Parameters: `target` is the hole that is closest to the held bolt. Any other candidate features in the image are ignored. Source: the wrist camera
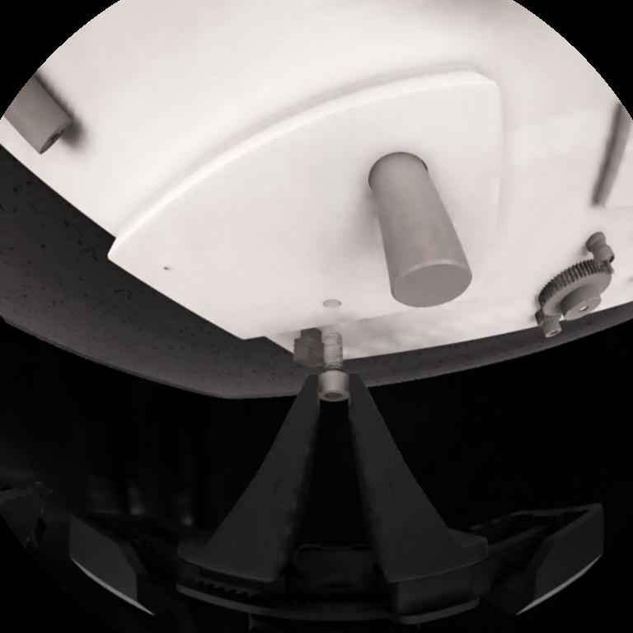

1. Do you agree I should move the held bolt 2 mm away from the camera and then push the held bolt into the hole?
No. Swing the held bolt's back end 13° away from the camera, pivoting on its leading end. Then make that move, and guide it straight in.

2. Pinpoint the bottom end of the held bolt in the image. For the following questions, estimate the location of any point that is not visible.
[333, 336]

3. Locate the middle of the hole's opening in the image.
[332, 304]

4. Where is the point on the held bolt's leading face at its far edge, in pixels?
[333, 342]

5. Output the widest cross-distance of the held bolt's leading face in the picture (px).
18

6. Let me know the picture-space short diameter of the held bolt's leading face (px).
10

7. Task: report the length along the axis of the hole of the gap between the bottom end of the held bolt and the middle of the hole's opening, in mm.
18

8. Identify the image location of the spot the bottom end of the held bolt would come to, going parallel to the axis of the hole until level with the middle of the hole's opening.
[332, 301]
